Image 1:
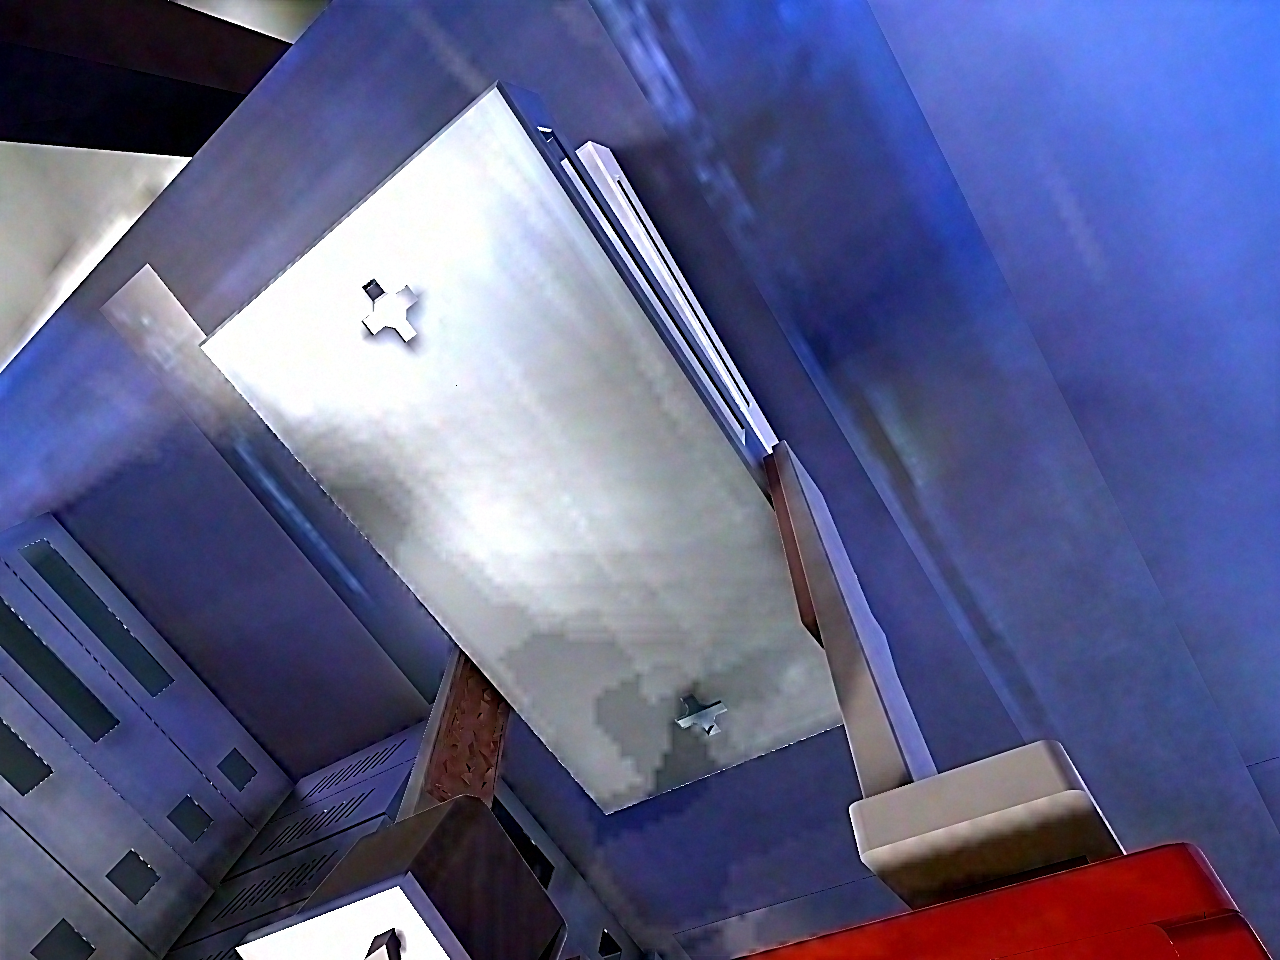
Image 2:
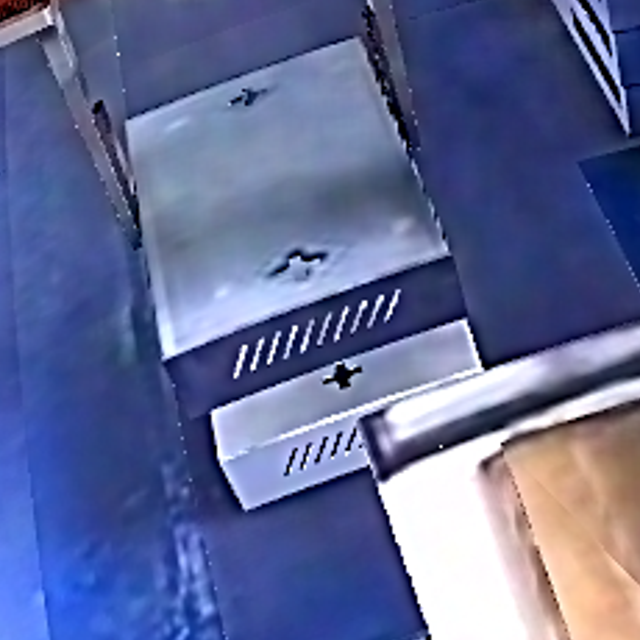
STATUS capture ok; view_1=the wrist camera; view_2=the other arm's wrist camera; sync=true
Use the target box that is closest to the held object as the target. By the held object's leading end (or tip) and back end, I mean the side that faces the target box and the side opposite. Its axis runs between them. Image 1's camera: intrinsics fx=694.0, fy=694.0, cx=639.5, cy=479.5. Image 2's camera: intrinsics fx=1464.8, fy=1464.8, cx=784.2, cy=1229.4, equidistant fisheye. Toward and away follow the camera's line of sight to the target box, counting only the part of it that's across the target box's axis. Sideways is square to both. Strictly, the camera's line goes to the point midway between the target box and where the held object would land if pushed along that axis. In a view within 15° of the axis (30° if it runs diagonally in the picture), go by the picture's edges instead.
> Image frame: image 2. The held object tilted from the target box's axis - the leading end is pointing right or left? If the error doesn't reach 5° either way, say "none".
none
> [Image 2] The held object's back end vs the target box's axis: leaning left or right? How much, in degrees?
Right, 1°
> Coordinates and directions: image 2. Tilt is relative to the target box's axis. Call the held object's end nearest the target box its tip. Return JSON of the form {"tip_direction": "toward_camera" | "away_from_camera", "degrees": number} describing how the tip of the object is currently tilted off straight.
{"tip_direction": "toward_camera", "degrees": 2}
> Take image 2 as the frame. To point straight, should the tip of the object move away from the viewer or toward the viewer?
away
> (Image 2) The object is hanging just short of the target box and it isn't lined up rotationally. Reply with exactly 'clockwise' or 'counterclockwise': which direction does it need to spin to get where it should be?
clockwise
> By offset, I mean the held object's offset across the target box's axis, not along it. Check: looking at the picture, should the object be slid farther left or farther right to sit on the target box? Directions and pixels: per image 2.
Farther right
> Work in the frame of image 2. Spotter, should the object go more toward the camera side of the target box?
No
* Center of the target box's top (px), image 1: [611, 473]
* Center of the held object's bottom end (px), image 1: [587, 483]
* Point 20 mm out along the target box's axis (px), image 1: [598, 498]
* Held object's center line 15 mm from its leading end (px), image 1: [575, 507]
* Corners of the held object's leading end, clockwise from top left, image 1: [270, 322], [538, 93], [884, 634], [621, 745]
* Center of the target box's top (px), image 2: [313, 272]
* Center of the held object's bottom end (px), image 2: [289, 234]
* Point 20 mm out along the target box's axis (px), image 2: [299, 233]
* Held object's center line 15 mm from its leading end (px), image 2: [278, 202]
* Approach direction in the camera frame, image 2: [0.02, 0.19, 0.98]
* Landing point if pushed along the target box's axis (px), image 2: [309, 285]
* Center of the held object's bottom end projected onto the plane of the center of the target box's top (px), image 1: [606, 451]
